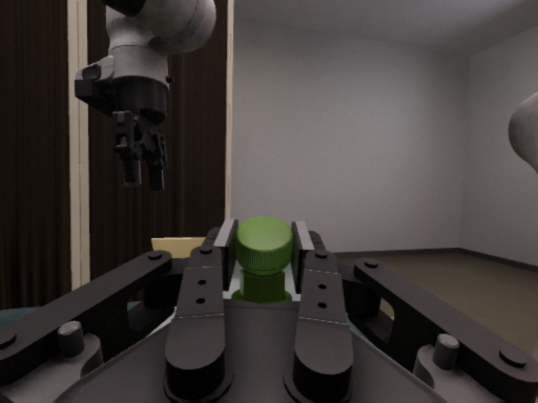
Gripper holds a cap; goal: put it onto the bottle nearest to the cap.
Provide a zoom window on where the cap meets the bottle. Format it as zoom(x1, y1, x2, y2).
zoom(200, 220, 310, 330)
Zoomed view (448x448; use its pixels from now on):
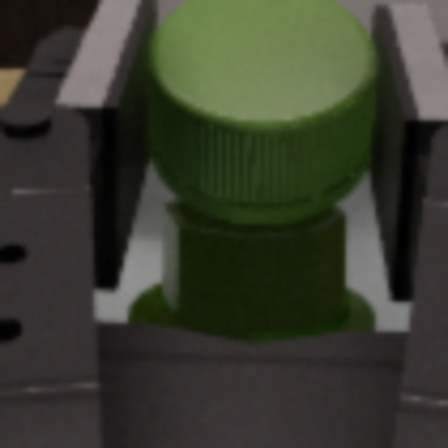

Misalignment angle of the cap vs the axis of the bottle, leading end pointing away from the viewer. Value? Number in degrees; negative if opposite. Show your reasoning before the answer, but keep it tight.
If it were straight, the cap would be seen about 77° from end-on
It's seen about 46° from end-on
Its rear end leans 77 - 46 = 31° toward the viewer, so its leading end points away from the viewer
Answer: 31

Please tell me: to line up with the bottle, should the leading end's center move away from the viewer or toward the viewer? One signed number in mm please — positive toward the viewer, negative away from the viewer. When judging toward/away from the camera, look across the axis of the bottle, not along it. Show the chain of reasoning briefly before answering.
Leading end at (260, 139), bottle at (254, 209)
Gap along the axis ≈ 9.6 mm
Pushed straight on, it lands at (258, 209)
Its miss has a component of 0.3 px toward the viewer
Scale that way ≈ 2.2 px/mm
Offset = 0.3 / 2.2 = 0.1 mm
Answer: -0.1

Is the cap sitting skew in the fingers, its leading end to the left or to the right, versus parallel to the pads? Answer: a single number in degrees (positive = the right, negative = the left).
0

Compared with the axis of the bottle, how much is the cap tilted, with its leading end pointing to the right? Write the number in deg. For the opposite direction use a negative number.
0

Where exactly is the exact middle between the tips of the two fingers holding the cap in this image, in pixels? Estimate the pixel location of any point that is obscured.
(262, 86)

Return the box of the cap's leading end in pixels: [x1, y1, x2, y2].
[148, 65, 371, 224]

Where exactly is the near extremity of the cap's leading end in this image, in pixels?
(258, 225)

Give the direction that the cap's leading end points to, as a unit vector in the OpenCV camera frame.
[-0.03, 0.83, 0.55]

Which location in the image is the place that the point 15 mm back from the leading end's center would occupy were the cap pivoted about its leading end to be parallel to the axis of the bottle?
(262, 27)

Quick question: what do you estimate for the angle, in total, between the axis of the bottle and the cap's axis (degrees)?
31°
